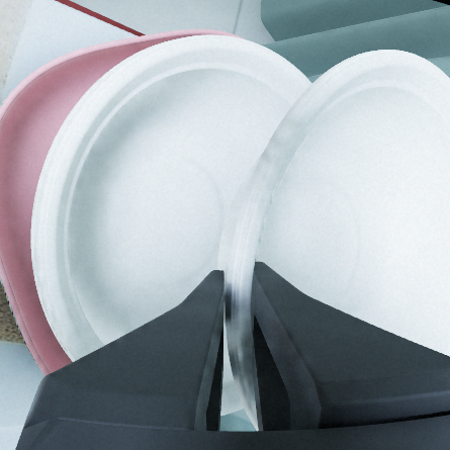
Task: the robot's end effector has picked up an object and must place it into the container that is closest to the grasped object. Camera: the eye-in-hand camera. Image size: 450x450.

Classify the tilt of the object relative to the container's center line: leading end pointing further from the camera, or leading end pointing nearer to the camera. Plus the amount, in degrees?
1° further

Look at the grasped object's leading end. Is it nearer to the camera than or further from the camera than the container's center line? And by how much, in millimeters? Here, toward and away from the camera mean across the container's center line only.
28.4 mm further

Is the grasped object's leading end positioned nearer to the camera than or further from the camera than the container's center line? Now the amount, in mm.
28.4 mm further

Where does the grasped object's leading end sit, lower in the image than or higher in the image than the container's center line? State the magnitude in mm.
1.3 mm lower

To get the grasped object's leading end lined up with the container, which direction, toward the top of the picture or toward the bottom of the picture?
up

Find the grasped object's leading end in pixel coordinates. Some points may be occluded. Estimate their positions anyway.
(308, 251)

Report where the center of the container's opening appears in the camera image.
(234, 234)

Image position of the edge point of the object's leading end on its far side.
(371, 261)

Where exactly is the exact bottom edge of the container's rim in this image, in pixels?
(200, 409)

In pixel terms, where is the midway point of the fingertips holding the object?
(237, 288)

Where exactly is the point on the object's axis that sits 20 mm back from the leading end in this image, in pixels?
(350, 259)

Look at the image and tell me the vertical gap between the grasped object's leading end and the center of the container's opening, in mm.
9.0

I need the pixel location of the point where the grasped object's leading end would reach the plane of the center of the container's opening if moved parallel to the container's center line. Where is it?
(291, 248)

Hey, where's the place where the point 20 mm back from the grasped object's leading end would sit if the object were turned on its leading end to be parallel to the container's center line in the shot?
(351, 259)
